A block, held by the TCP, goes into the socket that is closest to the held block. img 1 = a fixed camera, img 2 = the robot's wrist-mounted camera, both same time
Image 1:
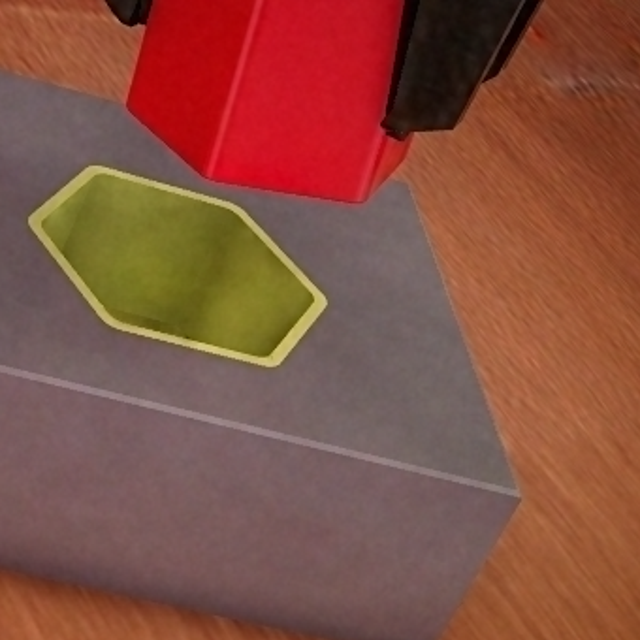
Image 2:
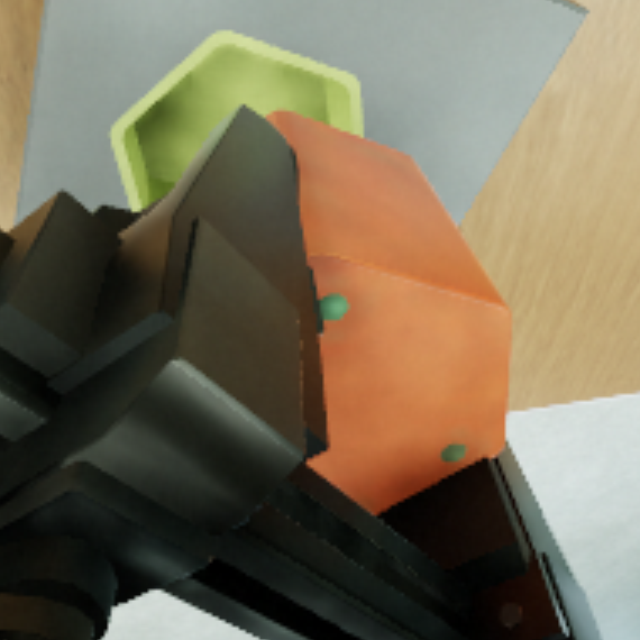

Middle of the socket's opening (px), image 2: [245, 167]
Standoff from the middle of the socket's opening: 24.2 mm
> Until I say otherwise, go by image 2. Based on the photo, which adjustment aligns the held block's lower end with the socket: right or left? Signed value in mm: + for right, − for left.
-4.5
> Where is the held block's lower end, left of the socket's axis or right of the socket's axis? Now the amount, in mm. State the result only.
4.5 mm right
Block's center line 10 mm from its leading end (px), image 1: [281, 71]
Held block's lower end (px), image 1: [264, 132]
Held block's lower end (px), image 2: [295, 244]
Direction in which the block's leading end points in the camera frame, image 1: [-0.24, 0.84, 0.49]
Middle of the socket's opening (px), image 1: [176, 262]
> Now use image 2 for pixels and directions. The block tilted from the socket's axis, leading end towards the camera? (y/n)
No
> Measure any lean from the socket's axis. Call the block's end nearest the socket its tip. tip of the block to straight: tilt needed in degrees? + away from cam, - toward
-8°
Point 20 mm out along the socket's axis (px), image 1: [227, 154]
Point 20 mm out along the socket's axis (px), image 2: [262, 231]
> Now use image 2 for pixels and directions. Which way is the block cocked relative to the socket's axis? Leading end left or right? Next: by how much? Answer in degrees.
3° right
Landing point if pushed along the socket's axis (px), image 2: [270, 165]
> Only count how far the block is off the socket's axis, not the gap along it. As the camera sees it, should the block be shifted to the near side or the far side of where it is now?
the near side
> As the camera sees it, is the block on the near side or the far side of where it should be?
the far side
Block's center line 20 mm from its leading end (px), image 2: [312, 319]
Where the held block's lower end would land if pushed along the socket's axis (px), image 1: [202, 263]
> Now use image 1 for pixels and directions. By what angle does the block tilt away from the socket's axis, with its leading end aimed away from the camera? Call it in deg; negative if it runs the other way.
-2
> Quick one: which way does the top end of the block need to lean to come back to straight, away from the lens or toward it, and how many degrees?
Toward the lens, 2°
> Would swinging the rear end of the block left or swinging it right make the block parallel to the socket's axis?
Right
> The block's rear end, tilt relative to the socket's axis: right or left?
Left
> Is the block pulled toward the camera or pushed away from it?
pushed
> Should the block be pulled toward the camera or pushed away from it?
pulled
